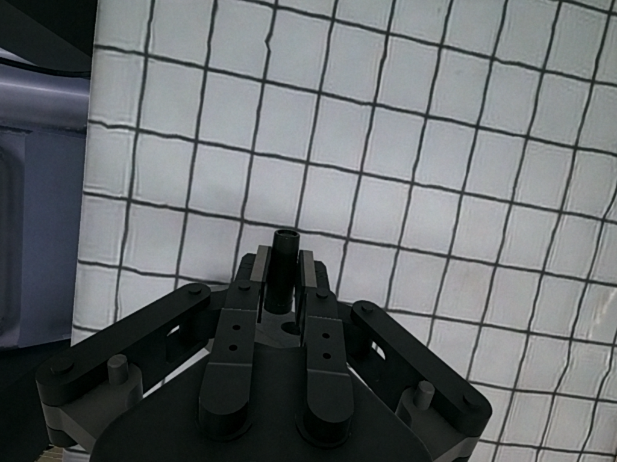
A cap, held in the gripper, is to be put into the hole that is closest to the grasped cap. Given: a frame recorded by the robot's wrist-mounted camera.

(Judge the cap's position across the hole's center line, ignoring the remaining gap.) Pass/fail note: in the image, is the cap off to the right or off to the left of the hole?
Off to the left
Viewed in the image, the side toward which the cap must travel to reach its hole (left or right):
Right
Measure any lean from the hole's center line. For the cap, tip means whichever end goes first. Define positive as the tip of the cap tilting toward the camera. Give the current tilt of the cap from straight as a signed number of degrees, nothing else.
-10
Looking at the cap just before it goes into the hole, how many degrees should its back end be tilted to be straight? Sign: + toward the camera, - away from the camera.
-10°
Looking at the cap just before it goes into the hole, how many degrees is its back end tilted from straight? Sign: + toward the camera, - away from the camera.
+10°
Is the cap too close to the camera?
No.
